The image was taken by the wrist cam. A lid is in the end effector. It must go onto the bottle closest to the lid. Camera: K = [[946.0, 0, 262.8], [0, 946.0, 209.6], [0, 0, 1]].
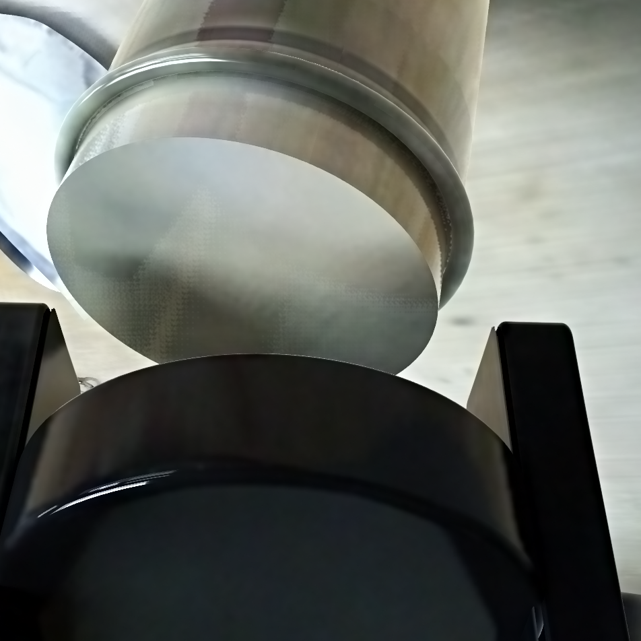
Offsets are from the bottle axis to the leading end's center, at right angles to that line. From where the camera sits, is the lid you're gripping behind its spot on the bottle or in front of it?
Behind
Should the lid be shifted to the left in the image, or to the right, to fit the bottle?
It should be shifted to the left.
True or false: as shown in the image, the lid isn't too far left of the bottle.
True
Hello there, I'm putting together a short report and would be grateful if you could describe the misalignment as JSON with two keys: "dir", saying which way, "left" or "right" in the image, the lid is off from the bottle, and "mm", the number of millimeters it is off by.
{"dir": "right", "mm": 9.7}
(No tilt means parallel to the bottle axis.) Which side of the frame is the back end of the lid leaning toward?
Right
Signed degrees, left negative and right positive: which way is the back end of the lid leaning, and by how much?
+10°
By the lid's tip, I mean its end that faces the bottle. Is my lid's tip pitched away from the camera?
Yes.
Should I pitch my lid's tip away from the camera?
No.
